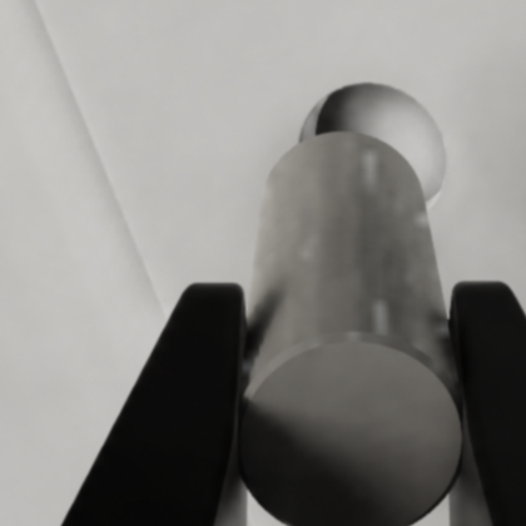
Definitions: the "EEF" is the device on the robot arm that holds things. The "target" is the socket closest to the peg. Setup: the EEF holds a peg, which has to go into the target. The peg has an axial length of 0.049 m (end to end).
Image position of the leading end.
(343, 208)
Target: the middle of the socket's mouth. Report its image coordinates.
(372, 158)
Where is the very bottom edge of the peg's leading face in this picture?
(345, 284)
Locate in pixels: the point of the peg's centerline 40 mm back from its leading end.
(349, 384)
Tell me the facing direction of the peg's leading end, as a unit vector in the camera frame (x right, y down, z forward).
[-0.09, -0.37, 0.92]
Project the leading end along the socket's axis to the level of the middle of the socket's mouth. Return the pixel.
(396, 146)
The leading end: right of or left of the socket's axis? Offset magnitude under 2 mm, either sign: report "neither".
Right
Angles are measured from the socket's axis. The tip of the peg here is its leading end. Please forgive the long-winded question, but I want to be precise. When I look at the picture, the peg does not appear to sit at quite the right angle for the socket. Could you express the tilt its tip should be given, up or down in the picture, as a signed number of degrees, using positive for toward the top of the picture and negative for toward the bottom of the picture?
-1.6°
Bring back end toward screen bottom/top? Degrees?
Toward screen top, 1.6°
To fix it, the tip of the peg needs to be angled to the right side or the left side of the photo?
It needs to be angled to the right side.
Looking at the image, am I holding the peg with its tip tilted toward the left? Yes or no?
Yes
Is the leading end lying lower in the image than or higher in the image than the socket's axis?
Higher
